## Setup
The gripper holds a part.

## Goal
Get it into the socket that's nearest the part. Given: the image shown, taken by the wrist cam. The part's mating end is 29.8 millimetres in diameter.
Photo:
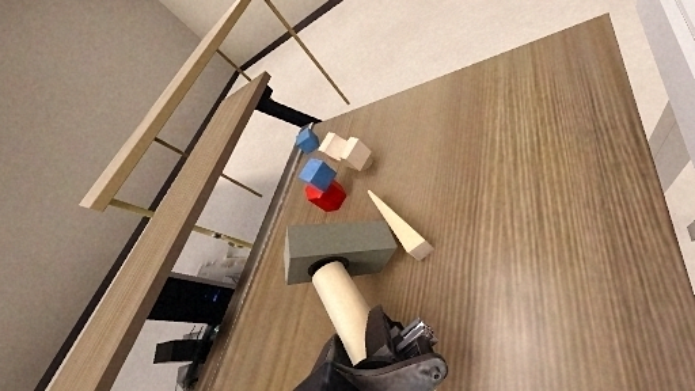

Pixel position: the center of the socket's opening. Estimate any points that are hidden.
(329, 267)
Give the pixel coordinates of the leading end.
(327, 272)
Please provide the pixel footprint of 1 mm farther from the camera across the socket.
0.5
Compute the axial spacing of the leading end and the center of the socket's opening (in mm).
4.6
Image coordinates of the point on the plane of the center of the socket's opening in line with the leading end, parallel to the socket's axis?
(326, 267)
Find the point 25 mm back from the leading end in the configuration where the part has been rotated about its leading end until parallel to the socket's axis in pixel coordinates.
(333, 301)
